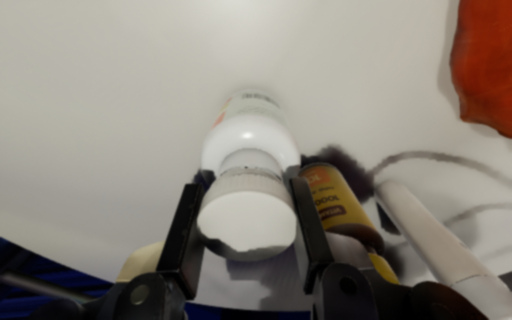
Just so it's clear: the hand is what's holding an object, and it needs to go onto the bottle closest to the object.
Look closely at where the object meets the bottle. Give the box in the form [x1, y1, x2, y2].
[150, 100, 300, 250]
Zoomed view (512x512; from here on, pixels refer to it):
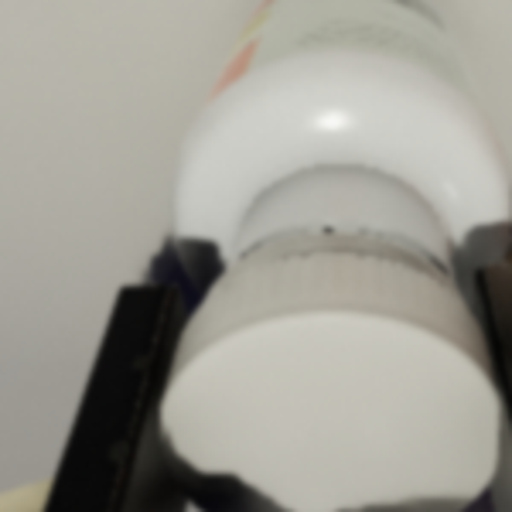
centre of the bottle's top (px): (338, 320)
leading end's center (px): (334, 345)
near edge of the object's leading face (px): (339, 231)
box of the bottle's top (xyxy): [219, 219, 459, 406]
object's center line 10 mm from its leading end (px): (333, 403)
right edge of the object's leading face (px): (469, 348)
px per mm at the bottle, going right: 7.6
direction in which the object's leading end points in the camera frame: [-0.02, -0.52, 0.85]
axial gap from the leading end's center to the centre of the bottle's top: 1.3 mm
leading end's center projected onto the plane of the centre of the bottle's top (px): (334, 339)
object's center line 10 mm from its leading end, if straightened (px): (331, 402)

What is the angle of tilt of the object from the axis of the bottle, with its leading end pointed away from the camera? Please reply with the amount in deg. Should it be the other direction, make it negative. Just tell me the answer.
-0.9

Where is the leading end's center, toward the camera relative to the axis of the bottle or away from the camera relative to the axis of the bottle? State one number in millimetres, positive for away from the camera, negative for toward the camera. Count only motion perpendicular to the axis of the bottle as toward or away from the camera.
3.2

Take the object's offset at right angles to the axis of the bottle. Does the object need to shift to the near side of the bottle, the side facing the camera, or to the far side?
near
